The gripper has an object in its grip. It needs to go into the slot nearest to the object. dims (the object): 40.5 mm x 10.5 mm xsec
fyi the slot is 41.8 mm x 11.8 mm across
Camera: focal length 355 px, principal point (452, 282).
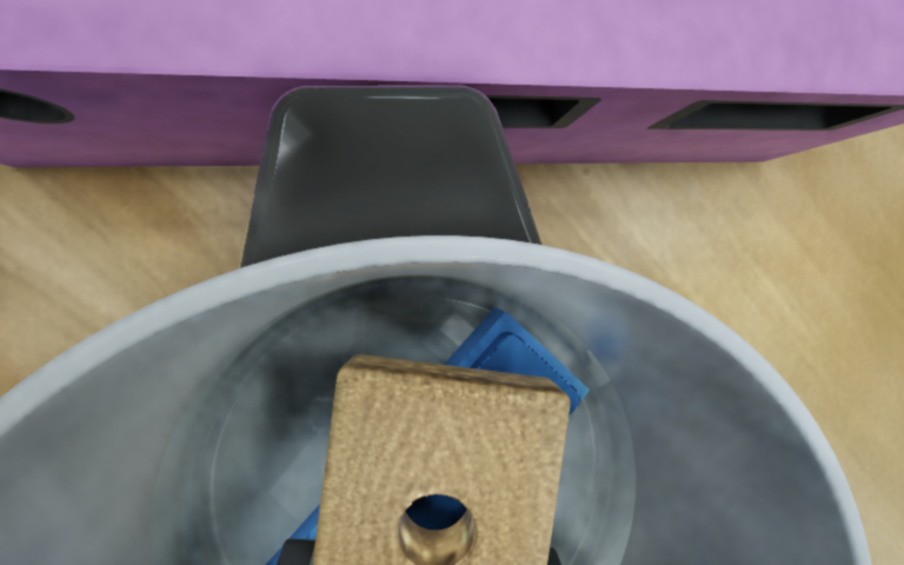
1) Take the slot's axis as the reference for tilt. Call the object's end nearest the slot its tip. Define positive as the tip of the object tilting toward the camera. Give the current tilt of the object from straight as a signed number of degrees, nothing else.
-3

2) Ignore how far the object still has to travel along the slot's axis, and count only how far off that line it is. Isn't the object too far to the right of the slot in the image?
No

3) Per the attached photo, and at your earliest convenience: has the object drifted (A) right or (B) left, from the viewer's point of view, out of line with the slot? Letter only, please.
B

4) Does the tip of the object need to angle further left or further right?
Further left
